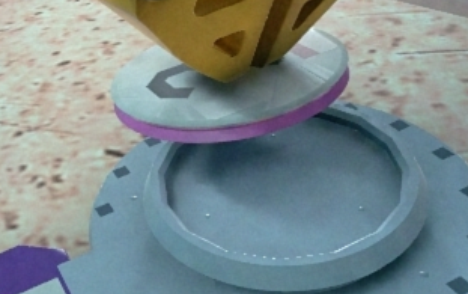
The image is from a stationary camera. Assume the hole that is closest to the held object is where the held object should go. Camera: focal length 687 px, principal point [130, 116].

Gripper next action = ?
Tilt the held object's back end 4° to the right and 6° toward the viewer, pivoting on its bottom. Shift the held object 7.8 mm to the right and 3.7 mm toward the viewer. Then slide it straight in.
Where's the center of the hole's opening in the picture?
[279, 169]
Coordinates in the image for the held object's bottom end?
[227, 84]
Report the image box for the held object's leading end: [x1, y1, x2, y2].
[114, 37, 349, 145]
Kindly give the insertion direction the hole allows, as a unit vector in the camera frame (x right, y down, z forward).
[0.15, 0.82, 0.55]
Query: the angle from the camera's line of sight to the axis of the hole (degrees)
51°
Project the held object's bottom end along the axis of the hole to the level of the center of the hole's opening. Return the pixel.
[234, 159]
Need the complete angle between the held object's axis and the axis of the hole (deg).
7°
